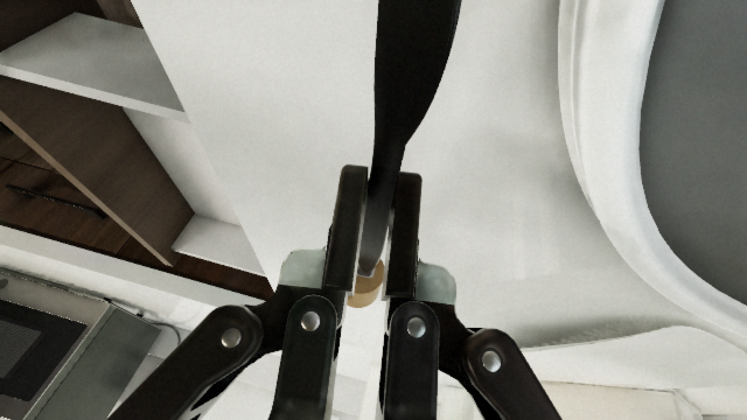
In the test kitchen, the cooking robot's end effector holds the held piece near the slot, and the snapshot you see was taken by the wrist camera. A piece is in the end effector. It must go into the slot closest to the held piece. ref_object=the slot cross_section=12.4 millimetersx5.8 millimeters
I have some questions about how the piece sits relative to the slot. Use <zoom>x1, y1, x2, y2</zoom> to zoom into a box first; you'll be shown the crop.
<zoom>320, 200, 440, 320</zoom>
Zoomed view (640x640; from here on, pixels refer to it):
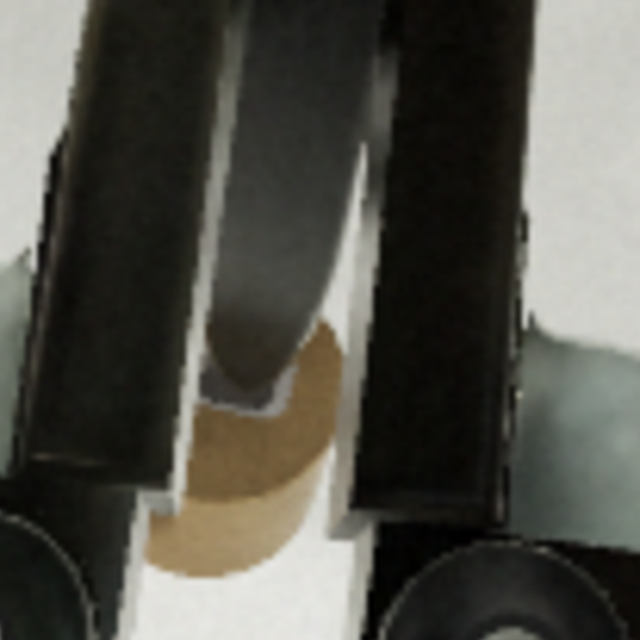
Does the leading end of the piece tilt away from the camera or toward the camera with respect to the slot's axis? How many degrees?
Away, 0.6°
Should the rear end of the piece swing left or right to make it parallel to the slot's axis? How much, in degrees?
Right, 1.0°
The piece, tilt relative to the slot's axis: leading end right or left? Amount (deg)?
Right, 1.0°
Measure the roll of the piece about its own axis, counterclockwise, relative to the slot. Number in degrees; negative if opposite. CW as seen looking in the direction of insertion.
-0.9
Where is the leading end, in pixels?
(245, 376)
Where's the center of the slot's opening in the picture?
(218, 375)
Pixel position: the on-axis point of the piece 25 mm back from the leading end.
(261, 271)
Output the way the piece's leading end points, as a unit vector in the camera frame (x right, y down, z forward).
[-0.08, 0.55, 0.83]
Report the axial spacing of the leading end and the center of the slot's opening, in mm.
2 mm
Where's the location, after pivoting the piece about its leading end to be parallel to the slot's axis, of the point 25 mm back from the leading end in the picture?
(266, 269)
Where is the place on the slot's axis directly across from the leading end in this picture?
(219, 369)
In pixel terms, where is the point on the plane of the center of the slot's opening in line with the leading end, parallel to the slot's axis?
(244, 382)
